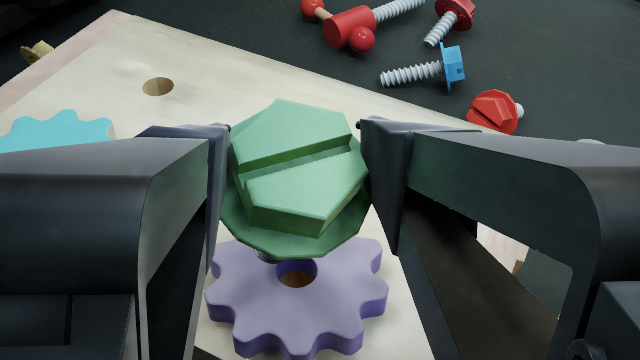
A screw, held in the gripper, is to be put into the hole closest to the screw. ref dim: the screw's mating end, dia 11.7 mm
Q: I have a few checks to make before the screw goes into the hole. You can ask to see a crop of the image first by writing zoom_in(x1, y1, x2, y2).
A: zoom_in(130, 20, 410, 300)
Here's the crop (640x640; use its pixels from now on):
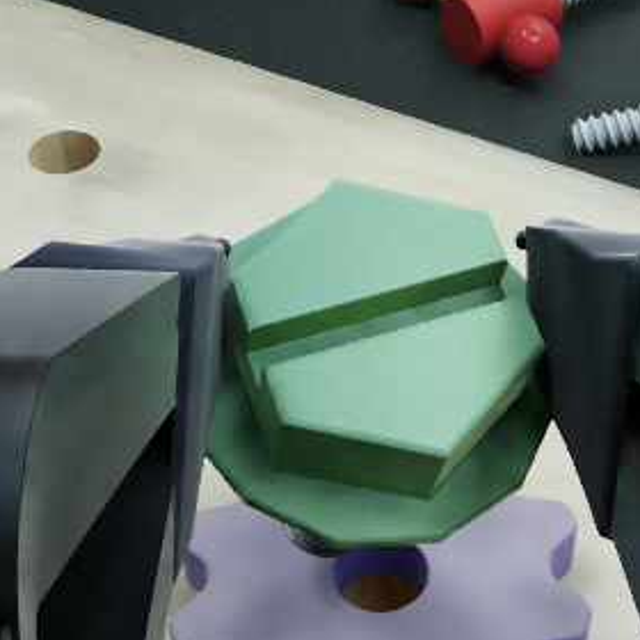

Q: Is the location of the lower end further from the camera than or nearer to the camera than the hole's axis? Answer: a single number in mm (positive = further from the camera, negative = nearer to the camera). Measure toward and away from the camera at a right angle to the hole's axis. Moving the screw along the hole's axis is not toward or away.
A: 3.3

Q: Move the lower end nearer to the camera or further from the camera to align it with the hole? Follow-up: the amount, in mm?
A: Nearer, 3.3 mm

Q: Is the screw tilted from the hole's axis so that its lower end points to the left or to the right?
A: Left

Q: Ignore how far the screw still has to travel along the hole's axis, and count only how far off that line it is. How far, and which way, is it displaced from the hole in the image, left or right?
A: 6.8 mm left

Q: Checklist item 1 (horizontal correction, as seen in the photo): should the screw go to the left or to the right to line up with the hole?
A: Right

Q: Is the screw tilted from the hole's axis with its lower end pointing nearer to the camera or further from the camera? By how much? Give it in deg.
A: Further, 21.2°

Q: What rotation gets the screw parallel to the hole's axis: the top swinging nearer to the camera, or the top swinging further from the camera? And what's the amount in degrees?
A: Further, 21.2°

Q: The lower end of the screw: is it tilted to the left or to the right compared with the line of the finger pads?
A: Left
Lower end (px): (322, 514)
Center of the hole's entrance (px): (380, 571)
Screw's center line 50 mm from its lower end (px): (372, 348)
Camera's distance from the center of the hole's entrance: 18.1 cm
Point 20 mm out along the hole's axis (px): (378, 467)
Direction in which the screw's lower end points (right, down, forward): [-0.16, 0.39, 0.91]
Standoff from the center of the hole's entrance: 7.7 mm
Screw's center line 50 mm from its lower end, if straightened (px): (303, 192)
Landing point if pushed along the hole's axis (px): (325, 552)
